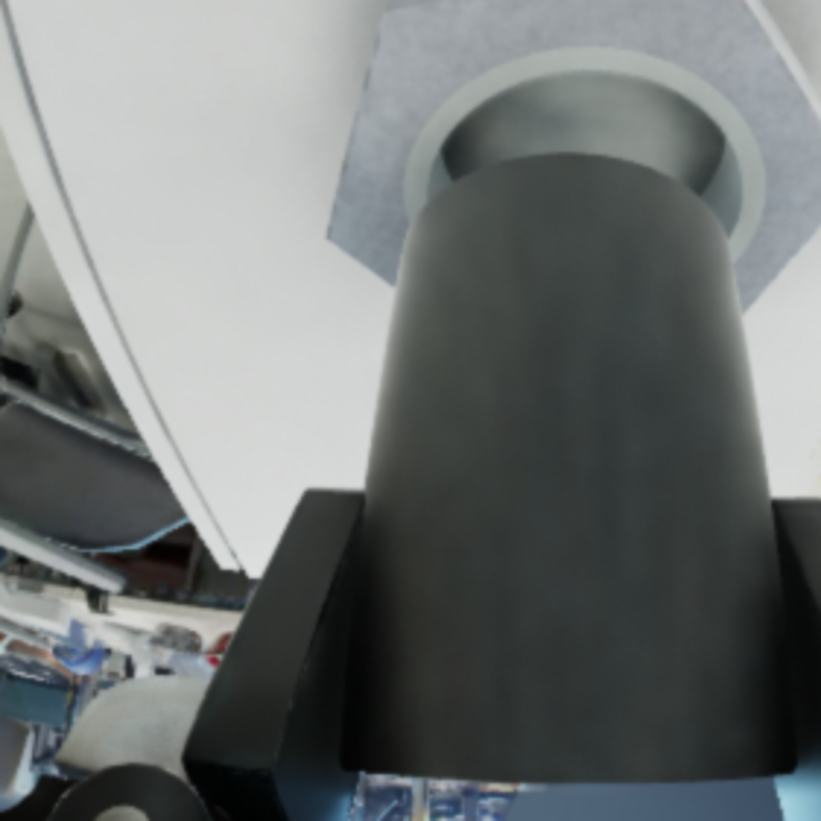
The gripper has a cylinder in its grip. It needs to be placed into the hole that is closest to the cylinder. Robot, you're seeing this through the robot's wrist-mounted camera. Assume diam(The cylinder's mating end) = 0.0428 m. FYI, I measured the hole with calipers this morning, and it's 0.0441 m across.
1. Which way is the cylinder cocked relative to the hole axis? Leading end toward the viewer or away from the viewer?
toward
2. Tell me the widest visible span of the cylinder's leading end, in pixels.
325
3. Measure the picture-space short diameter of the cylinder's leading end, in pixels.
209
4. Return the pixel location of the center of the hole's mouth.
(585, 207)
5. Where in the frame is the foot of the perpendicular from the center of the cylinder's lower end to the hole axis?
(587, 263)
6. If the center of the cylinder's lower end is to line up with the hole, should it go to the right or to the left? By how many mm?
3 mm right
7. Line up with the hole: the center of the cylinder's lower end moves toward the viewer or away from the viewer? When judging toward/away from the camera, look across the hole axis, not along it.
toward
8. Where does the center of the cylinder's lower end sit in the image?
(566, 268)
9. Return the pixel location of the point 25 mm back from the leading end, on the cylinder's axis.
(566, 442)
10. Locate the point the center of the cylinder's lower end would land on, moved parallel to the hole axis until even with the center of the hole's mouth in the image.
(565, 212)
